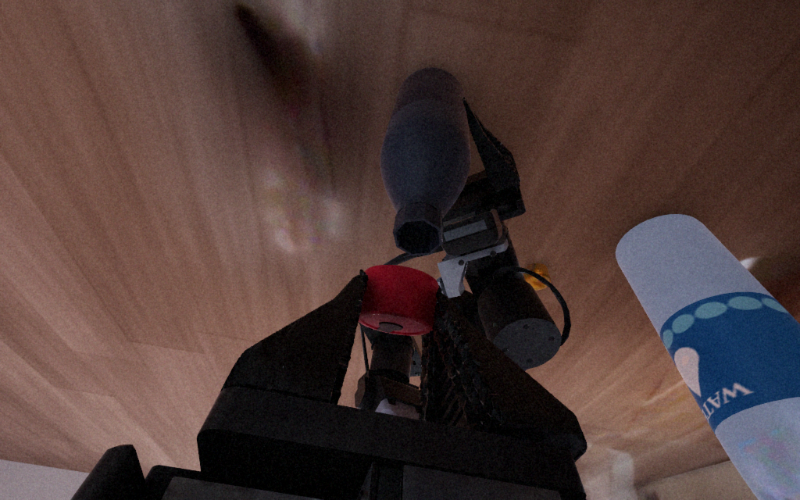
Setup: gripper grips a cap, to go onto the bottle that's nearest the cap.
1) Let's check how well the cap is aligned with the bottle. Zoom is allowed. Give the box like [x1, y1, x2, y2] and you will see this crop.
[330, 170, 530, 370]
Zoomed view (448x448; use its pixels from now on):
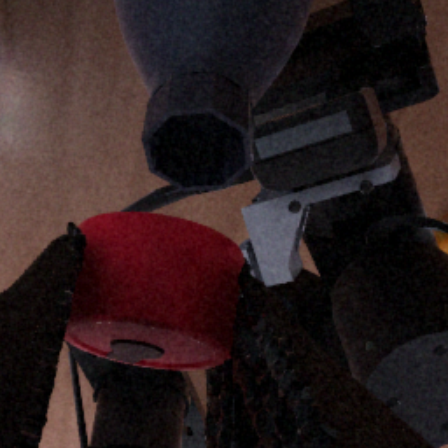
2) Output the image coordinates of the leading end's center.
(159, 247)
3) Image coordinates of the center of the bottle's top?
(197, 151)
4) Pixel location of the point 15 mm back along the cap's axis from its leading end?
(145, 325)
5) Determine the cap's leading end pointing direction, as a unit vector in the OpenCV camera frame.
[0.16, -0.88, 0.45]
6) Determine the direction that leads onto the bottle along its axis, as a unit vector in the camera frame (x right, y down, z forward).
[0.10, -0.67, 0.74]
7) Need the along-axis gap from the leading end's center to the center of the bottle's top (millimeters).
40.6 mm
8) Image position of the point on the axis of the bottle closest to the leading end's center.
(185, 286)
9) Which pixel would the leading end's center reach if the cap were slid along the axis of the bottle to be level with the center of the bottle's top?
(176, 114)
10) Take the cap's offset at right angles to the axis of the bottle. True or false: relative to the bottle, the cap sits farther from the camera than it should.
False
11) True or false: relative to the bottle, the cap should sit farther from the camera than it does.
True
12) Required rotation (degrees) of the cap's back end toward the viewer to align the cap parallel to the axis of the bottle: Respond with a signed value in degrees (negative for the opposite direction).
20.8
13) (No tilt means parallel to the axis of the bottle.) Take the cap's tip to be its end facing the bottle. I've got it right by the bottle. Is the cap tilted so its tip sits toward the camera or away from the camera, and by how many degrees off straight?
Tip toward the camera, 20.8°
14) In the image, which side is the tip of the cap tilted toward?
Right
